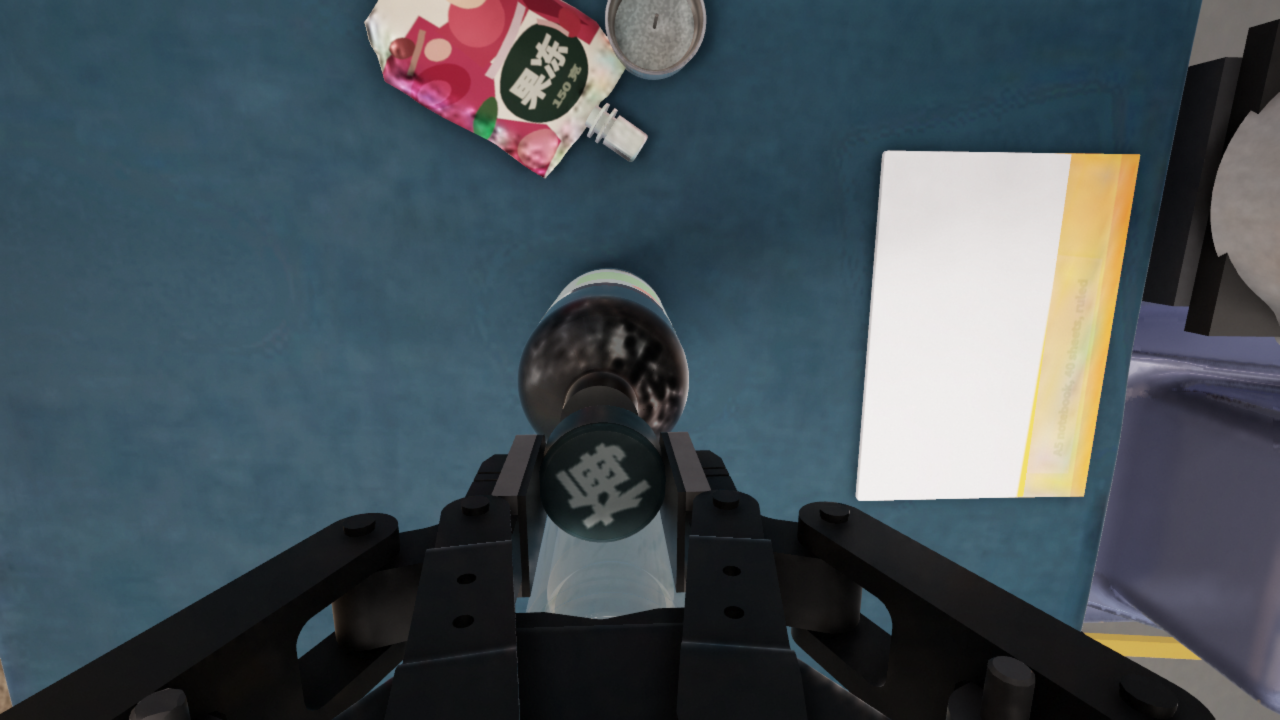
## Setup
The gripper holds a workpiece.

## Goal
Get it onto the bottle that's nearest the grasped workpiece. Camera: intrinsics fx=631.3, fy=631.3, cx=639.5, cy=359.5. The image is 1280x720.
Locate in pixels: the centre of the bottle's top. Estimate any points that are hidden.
[599, 423]

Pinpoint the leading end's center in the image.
[603, 461]

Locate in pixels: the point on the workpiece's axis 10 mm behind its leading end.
[602, 477]

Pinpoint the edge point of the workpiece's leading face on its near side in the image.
[607, 404]

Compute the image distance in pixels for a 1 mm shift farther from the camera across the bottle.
3.1

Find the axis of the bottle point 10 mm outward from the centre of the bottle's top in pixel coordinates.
[598, 435]

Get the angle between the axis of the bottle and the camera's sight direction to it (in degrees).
19

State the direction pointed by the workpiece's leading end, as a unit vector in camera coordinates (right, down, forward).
[-0.05, -0.23, 0.97]

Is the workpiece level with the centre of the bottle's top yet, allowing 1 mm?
no

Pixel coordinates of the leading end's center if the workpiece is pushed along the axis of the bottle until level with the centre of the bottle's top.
[605, 419]

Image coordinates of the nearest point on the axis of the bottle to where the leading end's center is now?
[596, 466]

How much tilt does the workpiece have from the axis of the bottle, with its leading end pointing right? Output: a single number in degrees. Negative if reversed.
-1

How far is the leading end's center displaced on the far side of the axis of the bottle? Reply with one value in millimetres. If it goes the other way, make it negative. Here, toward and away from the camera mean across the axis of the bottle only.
-2

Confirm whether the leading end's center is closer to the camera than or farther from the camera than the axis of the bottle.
closer

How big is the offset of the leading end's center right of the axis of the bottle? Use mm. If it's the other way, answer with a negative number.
2

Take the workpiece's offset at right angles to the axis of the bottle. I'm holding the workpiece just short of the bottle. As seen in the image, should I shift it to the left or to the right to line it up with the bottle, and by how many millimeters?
To the left, 2 mm
